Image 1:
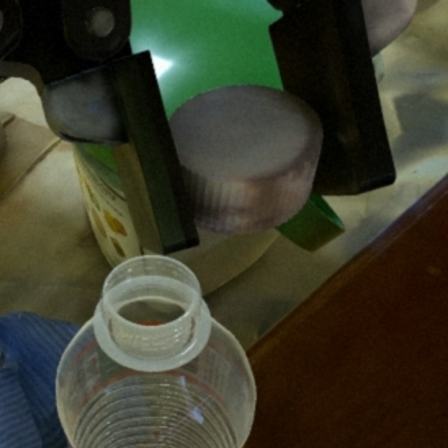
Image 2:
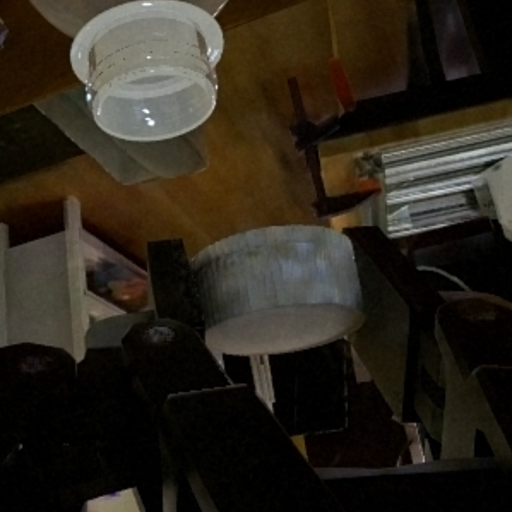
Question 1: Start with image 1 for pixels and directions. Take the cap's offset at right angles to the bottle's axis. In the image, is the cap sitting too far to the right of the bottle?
Yes
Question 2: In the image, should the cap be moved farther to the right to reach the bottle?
No
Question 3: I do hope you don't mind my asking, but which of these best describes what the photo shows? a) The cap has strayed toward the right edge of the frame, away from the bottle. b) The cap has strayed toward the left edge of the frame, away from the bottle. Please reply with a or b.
a
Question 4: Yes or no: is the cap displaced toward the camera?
No
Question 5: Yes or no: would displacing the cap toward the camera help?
Yes
